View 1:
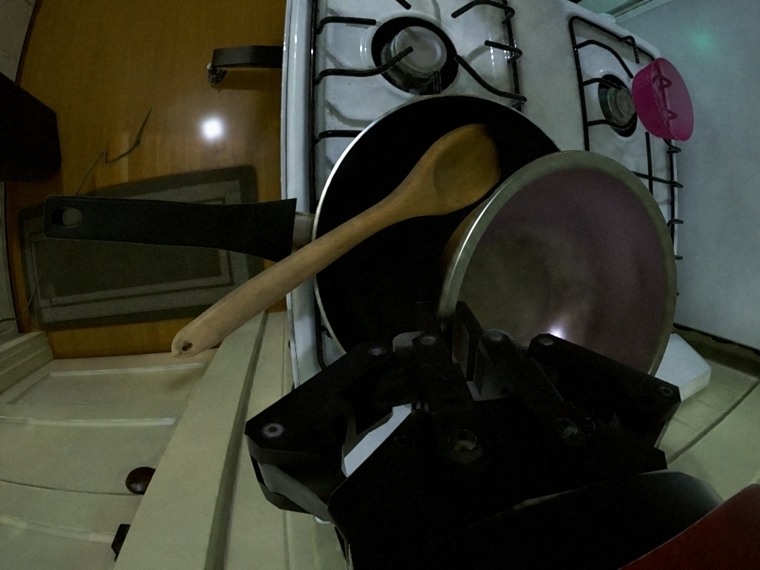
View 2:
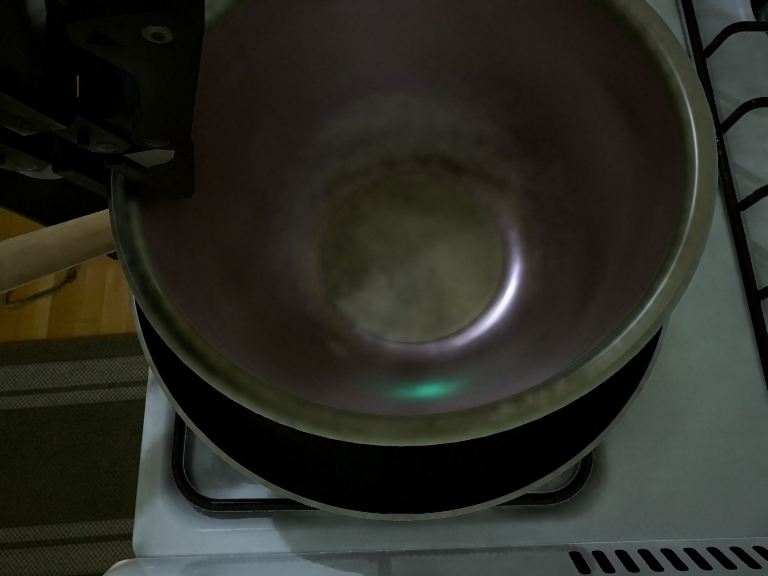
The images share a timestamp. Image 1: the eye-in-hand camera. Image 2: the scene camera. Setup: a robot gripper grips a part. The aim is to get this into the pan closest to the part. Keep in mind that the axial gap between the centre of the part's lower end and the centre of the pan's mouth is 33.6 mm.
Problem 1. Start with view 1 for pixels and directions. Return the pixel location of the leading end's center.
(506, 293)
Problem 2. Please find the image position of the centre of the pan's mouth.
(480, 254)
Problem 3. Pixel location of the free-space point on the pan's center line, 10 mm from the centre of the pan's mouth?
(486, 256)
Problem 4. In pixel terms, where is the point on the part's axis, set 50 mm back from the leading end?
(547, 307)
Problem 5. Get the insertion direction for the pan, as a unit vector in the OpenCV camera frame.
[-0.25, -0.16, 0.96]
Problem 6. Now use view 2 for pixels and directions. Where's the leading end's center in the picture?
(411, 255)
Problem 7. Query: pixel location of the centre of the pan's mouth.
(400, 233)
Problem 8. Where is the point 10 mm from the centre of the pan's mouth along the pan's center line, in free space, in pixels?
(400, 224)
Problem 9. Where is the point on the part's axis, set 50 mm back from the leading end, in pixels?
(407, 200)
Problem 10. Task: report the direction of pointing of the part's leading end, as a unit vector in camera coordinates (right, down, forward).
[0.07, 0.34, 0.94]
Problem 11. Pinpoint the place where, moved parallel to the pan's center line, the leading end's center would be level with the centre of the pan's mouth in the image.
(409, 282)
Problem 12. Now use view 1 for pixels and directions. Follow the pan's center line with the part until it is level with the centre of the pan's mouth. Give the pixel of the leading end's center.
(483, 286)
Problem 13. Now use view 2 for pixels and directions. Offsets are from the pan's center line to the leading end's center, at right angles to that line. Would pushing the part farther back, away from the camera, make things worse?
No
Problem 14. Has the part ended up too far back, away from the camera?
No
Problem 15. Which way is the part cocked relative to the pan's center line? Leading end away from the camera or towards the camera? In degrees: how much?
towards, 1°
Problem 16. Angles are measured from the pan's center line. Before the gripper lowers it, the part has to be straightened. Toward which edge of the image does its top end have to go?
Right
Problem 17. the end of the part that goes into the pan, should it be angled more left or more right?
left
